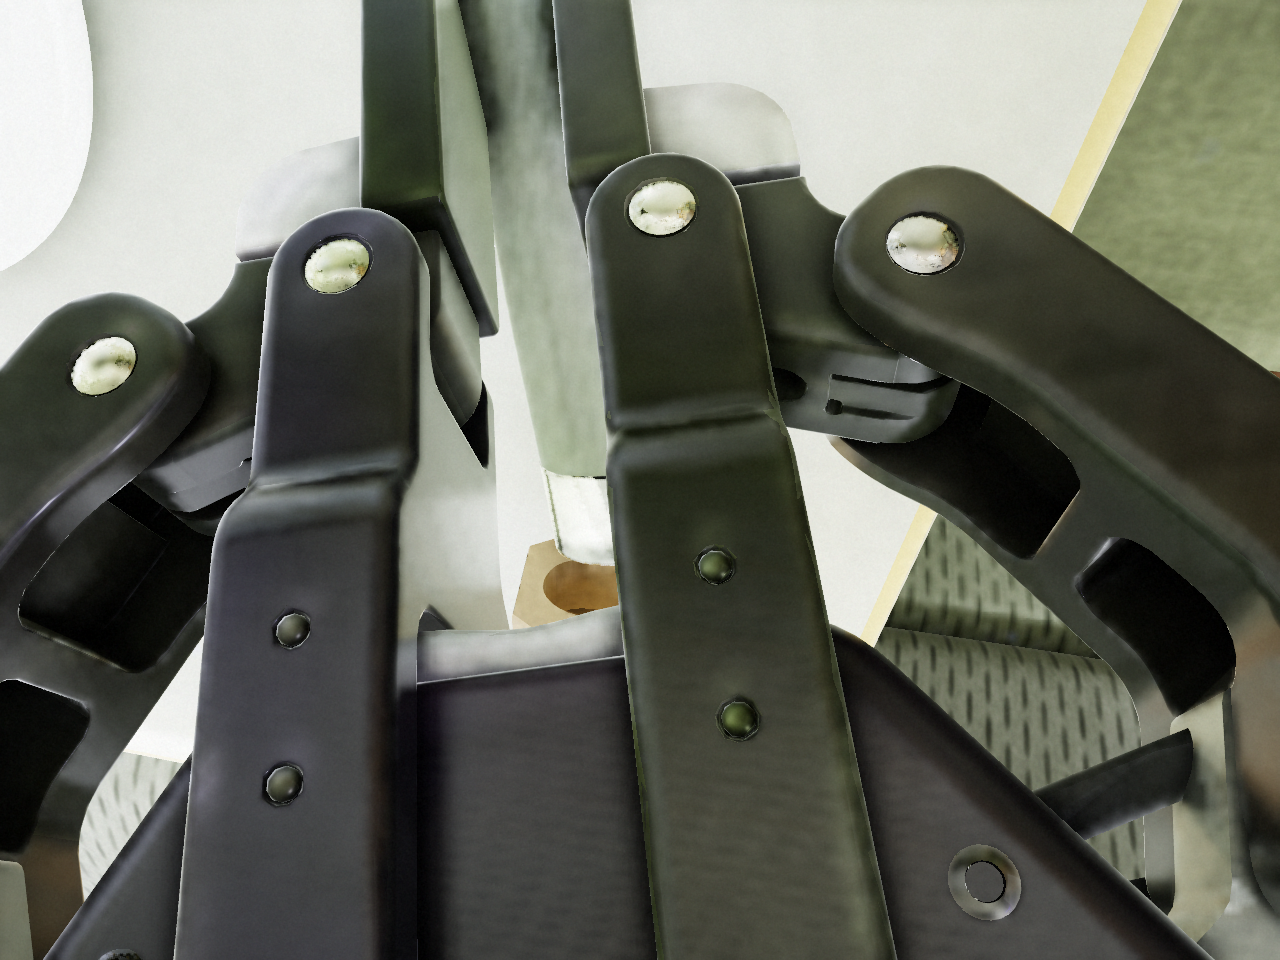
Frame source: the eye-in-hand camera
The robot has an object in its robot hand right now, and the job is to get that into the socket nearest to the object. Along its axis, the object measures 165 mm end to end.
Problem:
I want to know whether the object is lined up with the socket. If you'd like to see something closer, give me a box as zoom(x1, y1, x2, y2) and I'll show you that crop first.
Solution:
zoom(340, 80, 930, 670)
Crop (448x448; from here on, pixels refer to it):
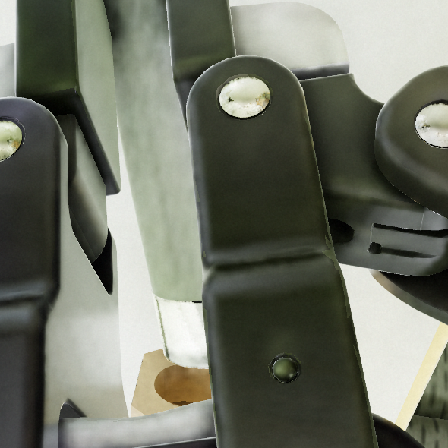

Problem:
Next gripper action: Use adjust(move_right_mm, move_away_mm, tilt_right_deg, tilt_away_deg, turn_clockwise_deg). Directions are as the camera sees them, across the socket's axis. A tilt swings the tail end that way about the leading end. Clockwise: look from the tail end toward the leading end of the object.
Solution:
adjust(-2.1, 3.4, 10, -14, 0)
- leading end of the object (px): [204, 356]
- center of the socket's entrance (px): [193, 386]
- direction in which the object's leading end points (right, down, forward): [0.12, 0.81, 0.57]
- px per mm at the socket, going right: 4.6
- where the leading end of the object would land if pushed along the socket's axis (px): [202, 399]
